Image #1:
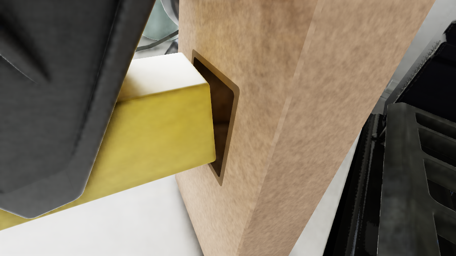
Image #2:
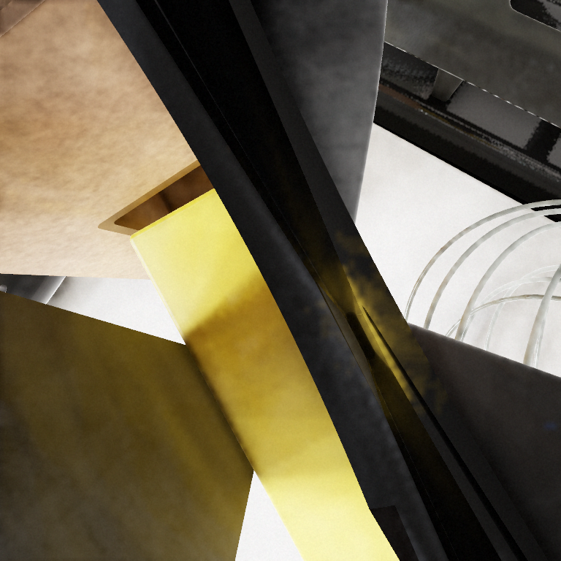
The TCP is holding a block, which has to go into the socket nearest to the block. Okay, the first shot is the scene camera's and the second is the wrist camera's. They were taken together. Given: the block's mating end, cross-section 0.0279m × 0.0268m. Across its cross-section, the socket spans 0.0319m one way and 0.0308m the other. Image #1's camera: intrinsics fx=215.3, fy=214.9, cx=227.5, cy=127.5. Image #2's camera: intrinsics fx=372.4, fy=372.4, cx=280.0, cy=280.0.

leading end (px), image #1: [199, 104]
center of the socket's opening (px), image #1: [206, 114]
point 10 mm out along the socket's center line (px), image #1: [177, 117]
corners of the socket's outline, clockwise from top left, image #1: [193, 55], [234, 92], [219, 178], [189, 127]
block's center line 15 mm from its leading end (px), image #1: [152, 115]
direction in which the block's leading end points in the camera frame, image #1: [0.92, -0.26, 0.30]
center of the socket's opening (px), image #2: [211, 199]
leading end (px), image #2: [211, 204]
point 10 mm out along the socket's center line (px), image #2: [230, 237]
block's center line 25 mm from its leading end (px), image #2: [265, 308]
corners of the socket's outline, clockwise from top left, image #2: [111, 223], [250, 132], [285, 181], [185, 242]
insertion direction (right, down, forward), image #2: [-0.46, -0.88, 0.12]
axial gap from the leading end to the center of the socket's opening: 3 mm
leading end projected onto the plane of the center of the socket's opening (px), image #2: [205, 192]
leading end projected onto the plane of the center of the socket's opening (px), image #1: [208, 104]
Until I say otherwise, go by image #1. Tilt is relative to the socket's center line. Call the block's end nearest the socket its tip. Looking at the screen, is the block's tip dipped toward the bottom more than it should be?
No
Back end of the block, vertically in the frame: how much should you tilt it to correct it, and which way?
8°, up
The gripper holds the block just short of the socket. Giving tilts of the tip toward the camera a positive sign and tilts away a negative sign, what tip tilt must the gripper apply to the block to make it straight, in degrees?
-8°
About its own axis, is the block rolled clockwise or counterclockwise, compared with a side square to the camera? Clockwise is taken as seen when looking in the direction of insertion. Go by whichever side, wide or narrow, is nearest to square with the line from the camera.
clockwise
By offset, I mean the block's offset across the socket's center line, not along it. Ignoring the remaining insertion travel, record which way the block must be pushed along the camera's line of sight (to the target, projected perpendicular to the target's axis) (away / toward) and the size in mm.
Away, 3 mm
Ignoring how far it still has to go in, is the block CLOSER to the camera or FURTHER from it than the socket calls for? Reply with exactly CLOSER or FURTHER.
CLOSER
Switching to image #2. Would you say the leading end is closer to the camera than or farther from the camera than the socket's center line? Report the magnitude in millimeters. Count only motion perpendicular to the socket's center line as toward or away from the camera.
5 mm closer
